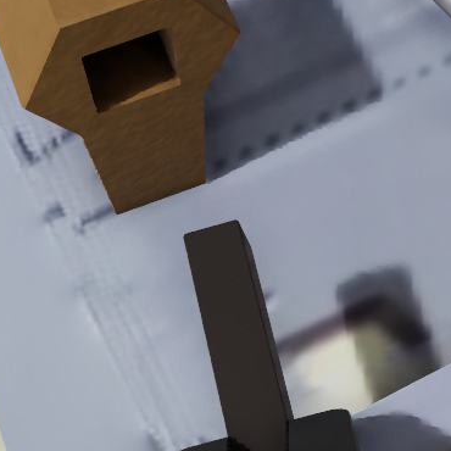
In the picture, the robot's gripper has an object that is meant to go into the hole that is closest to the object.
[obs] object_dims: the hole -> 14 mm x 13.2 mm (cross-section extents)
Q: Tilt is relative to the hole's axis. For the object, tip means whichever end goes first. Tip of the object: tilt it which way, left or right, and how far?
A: 9° to the left
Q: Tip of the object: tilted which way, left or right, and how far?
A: 9° to the right
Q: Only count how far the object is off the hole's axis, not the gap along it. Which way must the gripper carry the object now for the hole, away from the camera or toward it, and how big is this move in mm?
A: Toward the camera, 2.5 mm.
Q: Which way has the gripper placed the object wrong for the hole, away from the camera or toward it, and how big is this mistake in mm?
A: Away from the camera, 2.5 mm.
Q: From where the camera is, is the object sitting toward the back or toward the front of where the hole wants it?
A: back
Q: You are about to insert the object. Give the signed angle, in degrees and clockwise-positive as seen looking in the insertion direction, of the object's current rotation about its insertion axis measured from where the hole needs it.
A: -10°
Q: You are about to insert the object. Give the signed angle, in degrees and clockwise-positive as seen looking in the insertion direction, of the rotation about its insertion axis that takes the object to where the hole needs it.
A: +10°
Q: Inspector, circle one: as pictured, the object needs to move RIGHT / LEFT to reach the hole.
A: Left
